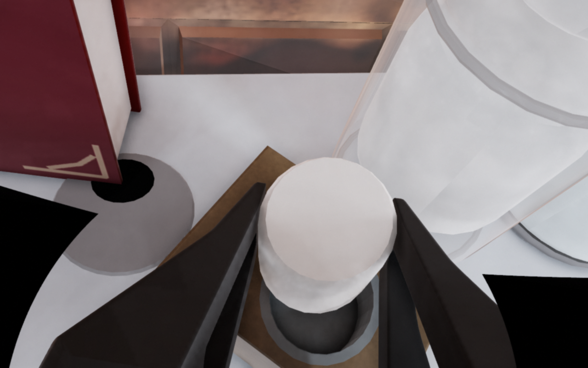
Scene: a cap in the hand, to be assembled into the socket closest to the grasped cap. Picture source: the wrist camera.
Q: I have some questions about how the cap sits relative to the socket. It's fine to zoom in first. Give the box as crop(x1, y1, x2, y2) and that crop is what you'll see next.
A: crop(170, 128, 410, 368)
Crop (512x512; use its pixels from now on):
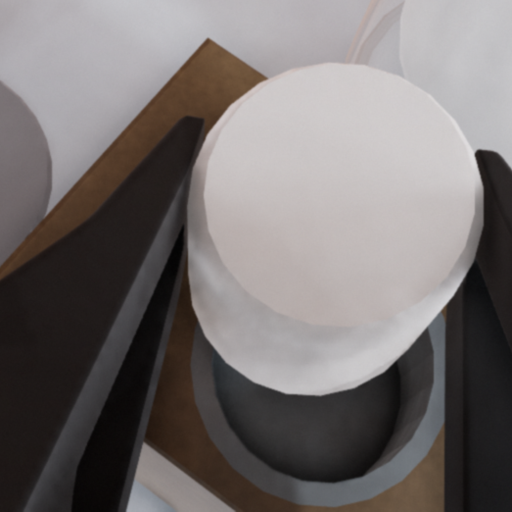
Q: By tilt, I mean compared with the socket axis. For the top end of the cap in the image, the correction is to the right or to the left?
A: right
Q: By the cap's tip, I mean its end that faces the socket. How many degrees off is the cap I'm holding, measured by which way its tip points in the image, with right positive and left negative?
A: 8°
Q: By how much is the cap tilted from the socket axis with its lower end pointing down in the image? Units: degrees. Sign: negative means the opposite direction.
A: -3
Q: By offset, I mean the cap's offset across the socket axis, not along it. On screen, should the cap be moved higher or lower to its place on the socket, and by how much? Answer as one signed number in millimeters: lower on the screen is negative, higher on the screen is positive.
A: -8 mm
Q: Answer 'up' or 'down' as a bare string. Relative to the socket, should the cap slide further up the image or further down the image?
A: down
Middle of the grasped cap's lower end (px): (313, 264)
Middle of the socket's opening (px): (325, 357)
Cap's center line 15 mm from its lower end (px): (325, 230)
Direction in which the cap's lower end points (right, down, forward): [-0.06, 0.44, 0.90]
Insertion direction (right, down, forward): [-0.19, 0.48, 0.85]
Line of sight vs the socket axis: 21°
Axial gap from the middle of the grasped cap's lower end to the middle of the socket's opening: 20 mm
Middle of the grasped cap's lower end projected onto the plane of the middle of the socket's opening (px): (284, 308)
